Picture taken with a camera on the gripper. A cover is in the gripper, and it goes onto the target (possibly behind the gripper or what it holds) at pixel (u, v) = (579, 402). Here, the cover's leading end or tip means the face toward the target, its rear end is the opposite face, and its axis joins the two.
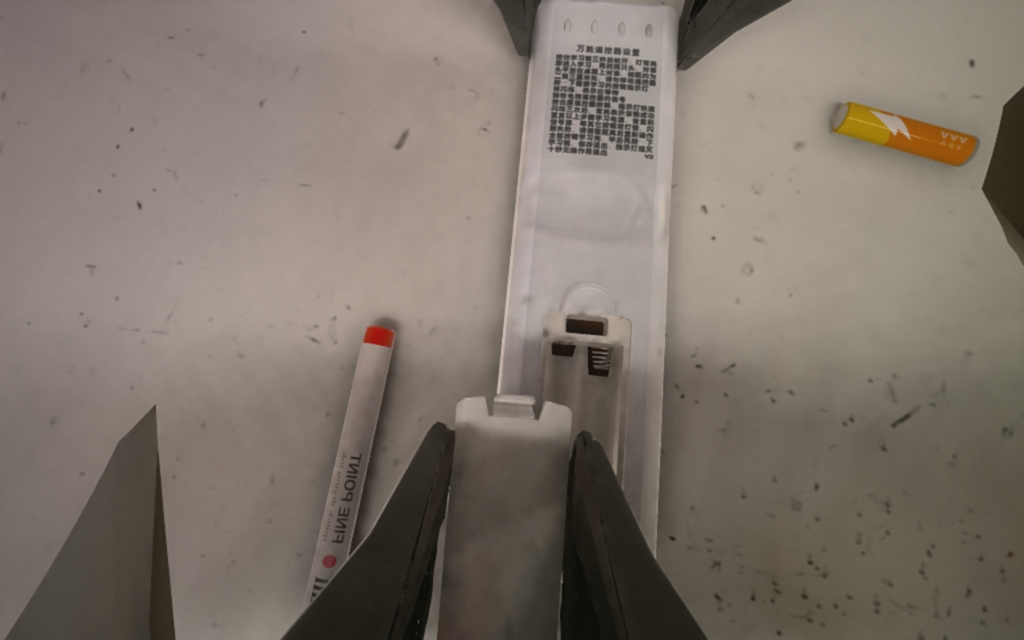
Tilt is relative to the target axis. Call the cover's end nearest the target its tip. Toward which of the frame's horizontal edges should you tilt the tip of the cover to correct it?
Toward the bottom edge

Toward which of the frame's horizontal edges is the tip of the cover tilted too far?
Toward the top edge

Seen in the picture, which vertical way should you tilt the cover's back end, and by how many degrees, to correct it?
Up, 4°

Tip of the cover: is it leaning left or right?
Left.

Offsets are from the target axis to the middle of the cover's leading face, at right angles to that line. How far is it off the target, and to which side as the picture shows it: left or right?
18.5 mm to the left

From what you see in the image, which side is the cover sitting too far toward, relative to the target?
The left

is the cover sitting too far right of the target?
no
